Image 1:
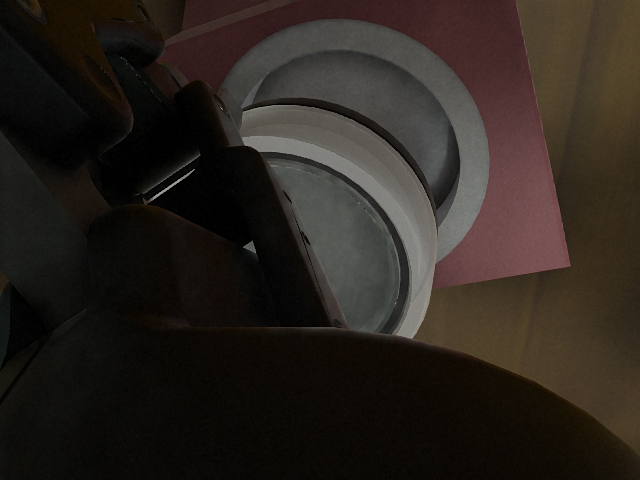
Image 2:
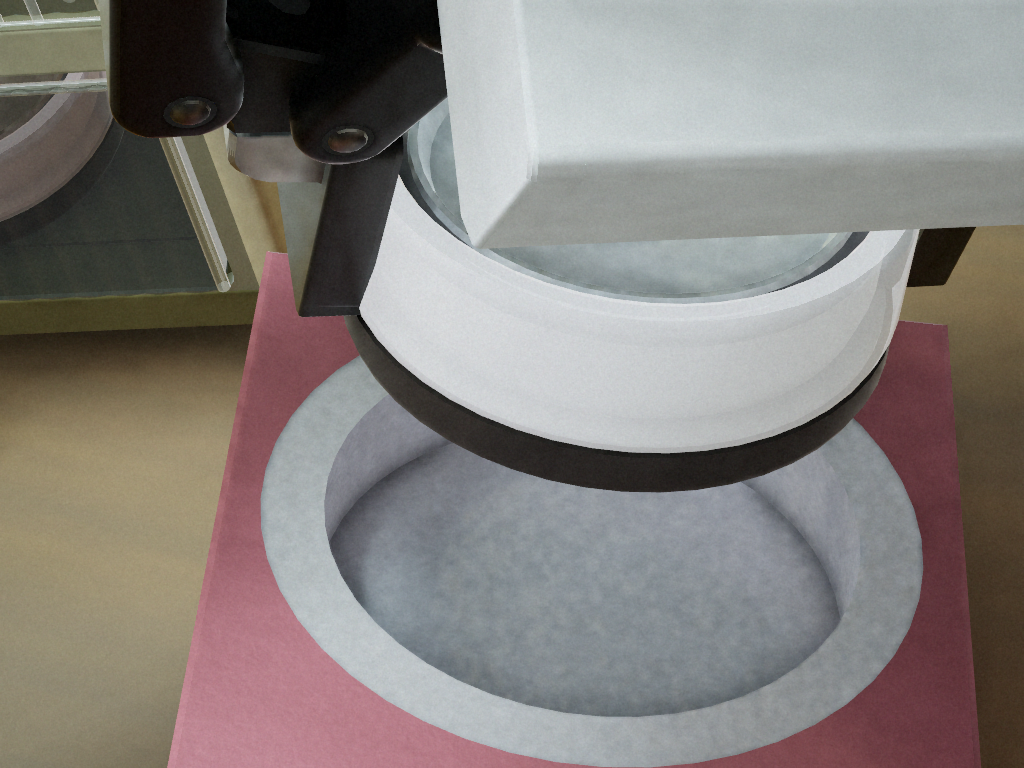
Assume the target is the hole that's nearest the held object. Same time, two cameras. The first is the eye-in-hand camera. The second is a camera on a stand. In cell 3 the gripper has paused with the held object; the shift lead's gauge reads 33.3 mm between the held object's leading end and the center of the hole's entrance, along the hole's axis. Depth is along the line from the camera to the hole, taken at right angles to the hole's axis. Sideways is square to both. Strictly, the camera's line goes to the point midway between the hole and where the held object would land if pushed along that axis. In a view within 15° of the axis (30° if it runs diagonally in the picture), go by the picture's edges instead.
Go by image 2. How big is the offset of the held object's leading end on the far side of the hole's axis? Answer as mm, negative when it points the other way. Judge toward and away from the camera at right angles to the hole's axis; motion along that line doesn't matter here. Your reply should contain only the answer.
3.5

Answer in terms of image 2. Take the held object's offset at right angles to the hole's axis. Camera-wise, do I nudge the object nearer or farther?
nearer

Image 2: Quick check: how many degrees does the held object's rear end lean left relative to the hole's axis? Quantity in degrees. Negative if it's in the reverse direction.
0

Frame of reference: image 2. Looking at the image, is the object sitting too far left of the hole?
Yes

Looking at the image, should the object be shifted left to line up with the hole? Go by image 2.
No
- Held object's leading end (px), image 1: (307, 221)
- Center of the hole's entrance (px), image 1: (341, 166)
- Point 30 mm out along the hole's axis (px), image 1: (320, 209)
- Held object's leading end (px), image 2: (613, 310)
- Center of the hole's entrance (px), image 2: (593, 518)
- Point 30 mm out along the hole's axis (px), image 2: (618, 349)
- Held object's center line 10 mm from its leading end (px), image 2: (622, 249)
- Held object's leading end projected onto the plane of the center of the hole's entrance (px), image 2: (585, 499)
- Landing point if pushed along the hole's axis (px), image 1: (332, 172)

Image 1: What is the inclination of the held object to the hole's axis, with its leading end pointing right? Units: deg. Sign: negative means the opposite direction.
0

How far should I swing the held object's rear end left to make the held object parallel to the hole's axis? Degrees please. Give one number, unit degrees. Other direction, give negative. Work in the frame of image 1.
0
